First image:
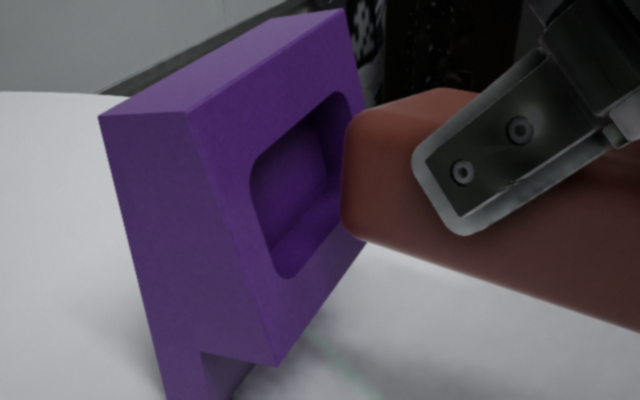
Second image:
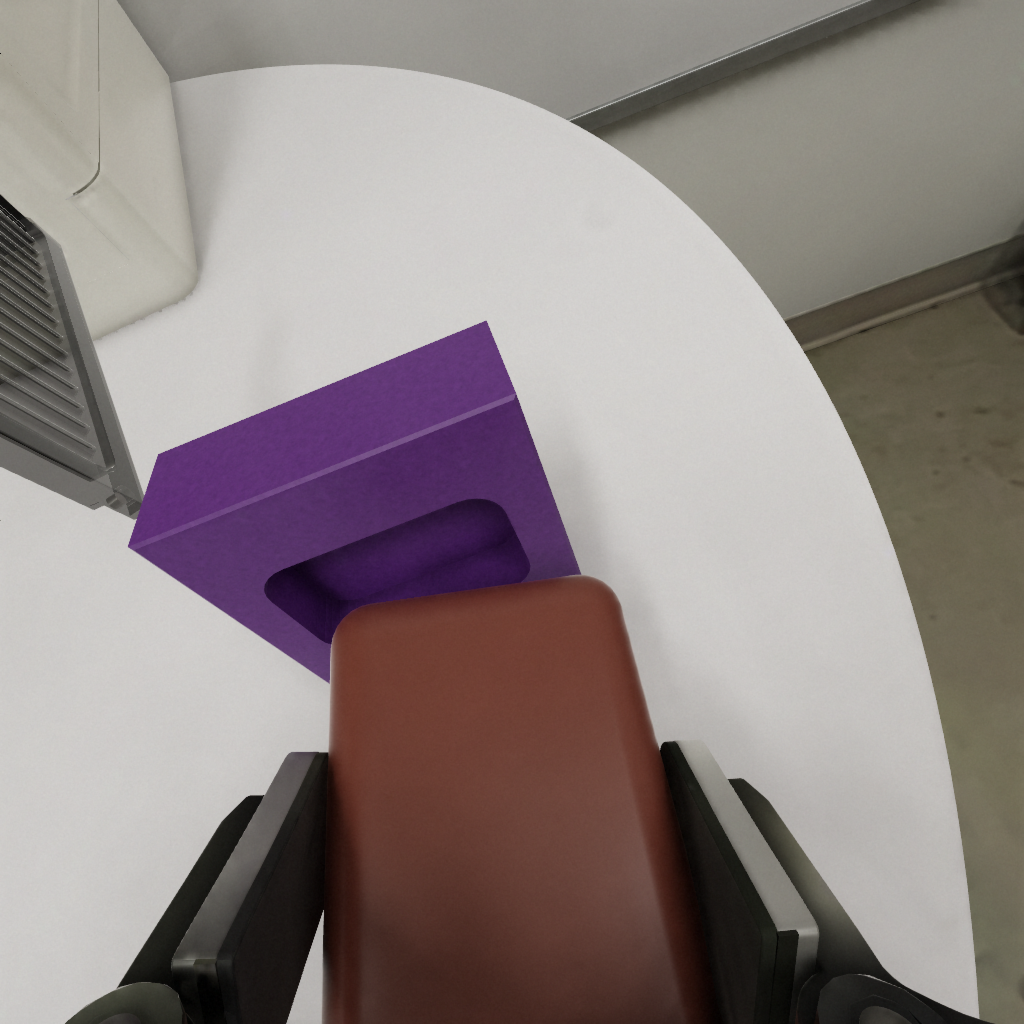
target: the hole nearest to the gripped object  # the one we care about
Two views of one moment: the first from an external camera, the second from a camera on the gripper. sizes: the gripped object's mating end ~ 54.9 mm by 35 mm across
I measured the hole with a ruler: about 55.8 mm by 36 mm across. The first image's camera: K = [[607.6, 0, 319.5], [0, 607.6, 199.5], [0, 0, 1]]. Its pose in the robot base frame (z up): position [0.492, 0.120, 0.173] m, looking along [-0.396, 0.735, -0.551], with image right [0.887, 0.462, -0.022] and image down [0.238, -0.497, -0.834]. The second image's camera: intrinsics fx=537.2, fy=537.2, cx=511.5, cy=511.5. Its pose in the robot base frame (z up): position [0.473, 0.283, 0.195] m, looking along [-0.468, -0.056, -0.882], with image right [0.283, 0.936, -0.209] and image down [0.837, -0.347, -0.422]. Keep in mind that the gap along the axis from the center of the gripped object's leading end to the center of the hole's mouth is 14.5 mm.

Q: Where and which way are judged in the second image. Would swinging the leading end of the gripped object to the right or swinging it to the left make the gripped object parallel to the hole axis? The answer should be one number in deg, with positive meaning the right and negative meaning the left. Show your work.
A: Leading end at (478, 608)
50 mm back along its center line: (512, 895)
If it were straight, that would be at (539, 887)
The difference has a component of 24.2 px to the left
At about 6.41 px/mm, that's 24.2 / 6.41 = 3.8 mm
Its tail end leans asin(3.8 / 50) = 4° that way, so its leading end points to the right
Answer: -4
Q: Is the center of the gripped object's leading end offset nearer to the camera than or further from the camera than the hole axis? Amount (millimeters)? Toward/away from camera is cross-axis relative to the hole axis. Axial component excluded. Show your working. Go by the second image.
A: The second image: leading end at (478, 608), hole at (405, 580)
The first image: leading end at (382, 153), hole at (315, 179)
Let g be the gap along the axis, d the offset away from the second image's camera, and s the offset to the right in the second image
s ≈ 14.5 mm
In the second image it looks 8.0 mm out along the axis: 0.8 g + 0.6 d - 0.04 s = 8.0
In the first image it looks -8.1 mm across the axis (down is positive): 0.98 d - 0.22 s = -8.1
Solving: g = 14.5 mm, d = -5.0 mm
Answer: nearer, 5.0 mm
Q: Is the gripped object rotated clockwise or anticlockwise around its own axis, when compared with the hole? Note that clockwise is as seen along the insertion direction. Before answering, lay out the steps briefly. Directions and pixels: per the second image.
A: Across its leading end, its midline runs from (363, 625) to (589, 592)
Matched to the hole, that would run from (373, 633) to (589, 582)
So it's rolled about 14° clockwise
Answer: clockwise
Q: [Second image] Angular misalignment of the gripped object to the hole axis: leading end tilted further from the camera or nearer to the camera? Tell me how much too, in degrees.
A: nearer, 12°
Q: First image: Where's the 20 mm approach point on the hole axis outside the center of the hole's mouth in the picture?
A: (379, 181)
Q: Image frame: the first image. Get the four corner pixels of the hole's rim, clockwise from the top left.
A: (241, 170), (344, 82), (368, 186), (282, 292)
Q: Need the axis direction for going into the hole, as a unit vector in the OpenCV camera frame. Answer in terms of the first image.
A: [-0.86, -0.03, 0.52]
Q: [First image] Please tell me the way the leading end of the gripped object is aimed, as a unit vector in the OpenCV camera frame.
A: [-0.82, -0.26, 0.52]
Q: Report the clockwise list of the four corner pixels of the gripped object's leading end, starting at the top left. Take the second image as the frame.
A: (345, 600), (597, 565), (582, 615), (378, 644)
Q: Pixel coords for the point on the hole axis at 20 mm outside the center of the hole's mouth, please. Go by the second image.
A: (415, 657)
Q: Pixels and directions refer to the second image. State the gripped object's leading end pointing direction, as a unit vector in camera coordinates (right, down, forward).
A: [-0.15, -0.85, 0.50]
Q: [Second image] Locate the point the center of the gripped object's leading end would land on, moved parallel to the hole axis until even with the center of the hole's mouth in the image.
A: (466, 556)
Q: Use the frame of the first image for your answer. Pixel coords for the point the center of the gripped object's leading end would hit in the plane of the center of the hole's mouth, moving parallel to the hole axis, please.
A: (338, 153)
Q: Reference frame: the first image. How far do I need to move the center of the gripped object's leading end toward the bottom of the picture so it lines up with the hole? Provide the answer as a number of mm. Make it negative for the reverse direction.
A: 7.7
